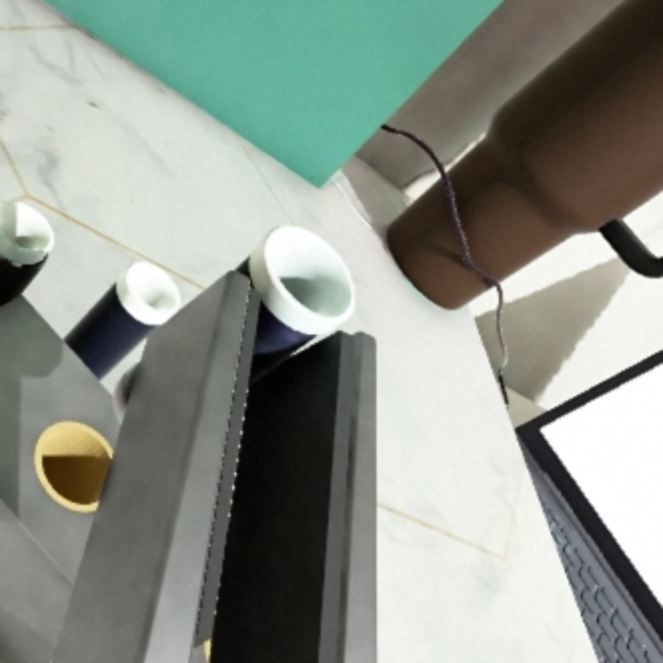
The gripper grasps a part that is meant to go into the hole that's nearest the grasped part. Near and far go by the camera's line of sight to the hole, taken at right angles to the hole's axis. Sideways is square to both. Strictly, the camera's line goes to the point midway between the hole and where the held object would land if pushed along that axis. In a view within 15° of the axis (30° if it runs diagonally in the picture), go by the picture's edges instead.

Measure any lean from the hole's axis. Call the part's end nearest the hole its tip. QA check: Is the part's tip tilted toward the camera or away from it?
The tip is tilted 9° away from the camera.

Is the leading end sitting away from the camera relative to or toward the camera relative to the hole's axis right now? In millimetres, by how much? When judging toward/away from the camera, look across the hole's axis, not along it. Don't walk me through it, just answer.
away, 1.7 mm

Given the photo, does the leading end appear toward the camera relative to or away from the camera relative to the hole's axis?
away

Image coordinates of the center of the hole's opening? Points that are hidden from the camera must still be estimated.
[78, 465]

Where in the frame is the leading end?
[151, 406]

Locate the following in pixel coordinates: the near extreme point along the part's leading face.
[122, 430]

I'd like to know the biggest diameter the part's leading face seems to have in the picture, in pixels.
87 px

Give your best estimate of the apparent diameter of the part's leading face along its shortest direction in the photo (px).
69 px

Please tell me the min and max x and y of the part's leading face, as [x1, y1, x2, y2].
[111, 368, 188, 448]

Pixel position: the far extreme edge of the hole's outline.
[103, 445]

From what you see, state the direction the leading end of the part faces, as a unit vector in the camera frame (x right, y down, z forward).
[-0.52, 0.50, 0.70]

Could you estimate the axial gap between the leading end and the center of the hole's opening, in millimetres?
29.9 mm

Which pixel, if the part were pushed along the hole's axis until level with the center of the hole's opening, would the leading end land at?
[83, 462]

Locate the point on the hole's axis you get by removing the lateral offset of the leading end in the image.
[146, 409]

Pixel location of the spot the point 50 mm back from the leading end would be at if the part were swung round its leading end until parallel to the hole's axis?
[306, 281]
